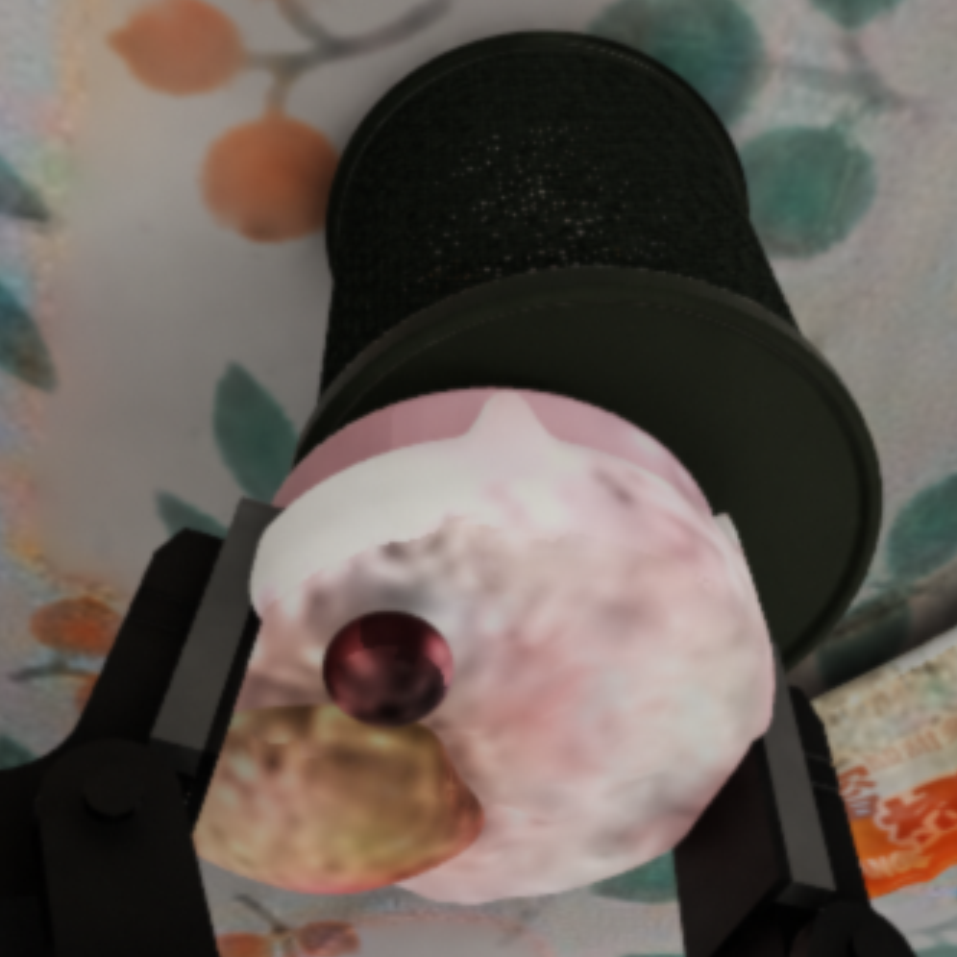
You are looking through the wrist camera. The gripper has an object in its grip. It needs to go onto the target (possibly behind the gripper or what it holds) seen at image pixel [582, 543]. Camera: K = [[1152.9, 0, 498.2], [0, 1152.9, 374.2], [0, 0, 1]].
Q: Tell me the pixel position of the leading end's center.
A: (488, 571)

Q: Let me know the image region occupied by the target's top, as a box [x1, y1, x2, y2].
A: [297, 297, 863, 732]

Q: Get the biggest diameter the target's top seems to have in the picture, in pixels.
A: 570 px

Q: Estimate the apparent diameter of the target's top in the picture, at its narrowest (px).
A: 431 px

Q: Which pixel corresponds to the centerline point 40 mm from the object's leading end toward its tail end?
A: (497, 829)

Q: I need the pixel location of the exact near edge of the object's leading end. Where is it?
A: (464, 382)

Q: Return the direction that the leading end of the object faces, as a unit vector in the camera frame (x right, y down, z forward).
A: [-0.03, -0.54, 0.84]

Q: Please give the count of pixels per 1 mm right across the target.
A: 7.1

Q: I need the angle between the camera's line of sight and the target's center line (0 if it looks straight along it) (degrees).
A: 42°

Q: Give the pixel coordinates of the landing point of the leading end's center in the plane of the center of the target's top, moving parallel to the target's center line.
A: (486, 538)

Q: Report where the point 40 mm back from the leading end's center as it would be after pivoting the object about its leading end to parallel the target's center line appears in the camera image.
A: (499, 830)

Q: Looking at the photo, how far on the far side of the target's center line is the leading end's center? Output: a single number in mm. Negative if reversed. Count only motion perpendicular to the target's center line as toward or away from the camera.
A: -3

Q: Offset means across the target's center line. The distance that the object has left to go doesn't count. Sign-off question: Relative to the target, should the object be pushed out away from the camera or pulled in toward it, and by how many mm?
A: Out away from the camera, 3 mm

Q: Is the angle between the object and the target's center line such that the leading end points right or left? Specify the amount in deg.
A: 0°

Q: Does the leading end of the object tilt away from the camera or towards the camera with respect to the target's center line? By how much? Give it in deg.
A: 0°

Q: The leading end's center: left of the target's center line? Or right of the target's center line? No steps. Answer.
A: left
